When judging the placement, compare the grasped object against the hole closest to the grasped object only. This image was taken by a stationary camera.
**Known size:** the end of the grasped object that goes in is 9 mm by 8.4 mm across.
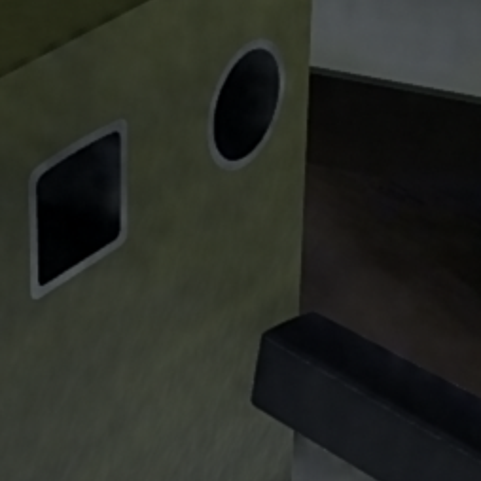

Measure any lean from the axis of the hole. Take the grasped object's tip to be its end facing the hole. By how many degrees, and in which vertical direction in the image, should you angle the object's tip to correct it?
6° down
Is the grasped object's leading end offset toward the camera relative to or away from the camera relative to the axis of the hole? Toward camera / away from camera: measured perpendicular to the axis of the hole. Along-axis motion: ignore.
away
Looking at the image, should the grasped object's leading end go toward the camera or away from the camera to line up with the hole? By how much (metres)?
toward, 0.0055 m
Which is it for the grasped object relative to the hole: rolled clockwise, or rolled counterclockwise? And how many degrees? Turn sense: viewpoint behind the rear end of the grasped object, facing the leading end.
clockwise, 7°
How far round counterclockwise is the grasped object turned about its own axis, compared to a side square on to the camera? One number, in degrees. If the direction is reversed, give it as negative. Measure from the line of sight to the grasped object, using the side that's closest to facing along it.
+34
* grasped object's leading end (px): (279, 355)
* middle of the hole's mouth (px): (79, 206)
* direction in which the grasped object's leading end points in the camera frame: [-0.65, -0.33, 0.68]
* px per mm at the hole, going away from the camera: 5.3
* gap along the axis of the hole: 0.0243 m
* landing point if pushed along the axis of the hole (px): (83, 275)
